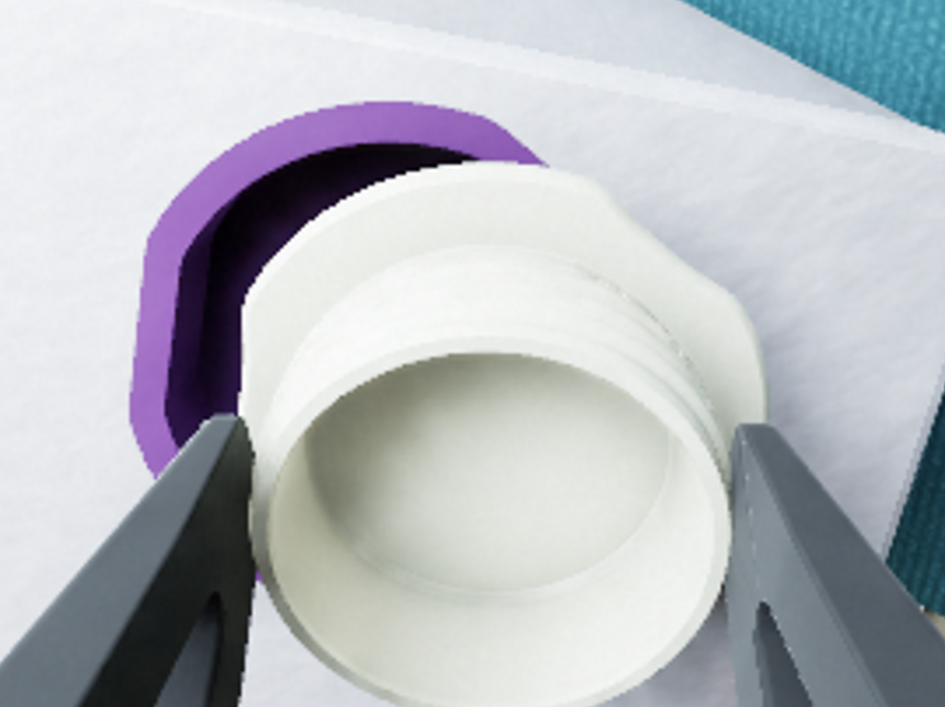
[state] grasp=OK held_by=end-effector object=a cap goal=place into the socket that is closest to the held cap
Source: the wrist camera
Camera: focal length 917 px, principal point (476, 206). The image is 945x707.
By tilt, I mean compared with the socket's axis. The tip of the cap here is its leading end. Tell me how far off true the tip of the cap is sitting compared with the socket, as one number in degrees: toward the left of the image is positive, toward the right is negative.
2°

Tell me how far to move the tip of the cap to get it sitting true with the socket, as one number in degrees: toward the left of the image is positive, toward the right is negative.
-2°

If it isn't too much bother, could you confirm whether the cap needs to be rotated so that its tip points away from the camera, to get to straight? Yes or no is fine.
Yes

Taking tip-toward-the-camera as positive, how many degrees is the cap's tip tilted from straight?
7 degrees

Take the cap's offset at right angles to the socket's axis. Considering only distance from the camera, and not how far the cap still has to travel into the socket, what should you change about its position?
Move it farther from the camera

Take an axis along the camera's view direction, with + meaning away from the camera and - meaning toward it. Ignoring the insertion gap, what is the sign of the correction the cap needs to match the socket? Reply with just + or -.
+

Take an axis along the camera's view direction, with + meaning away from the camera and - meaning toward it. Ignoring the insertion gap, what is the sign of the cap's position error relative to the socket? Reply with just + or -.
-

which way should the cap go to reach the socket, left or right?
left
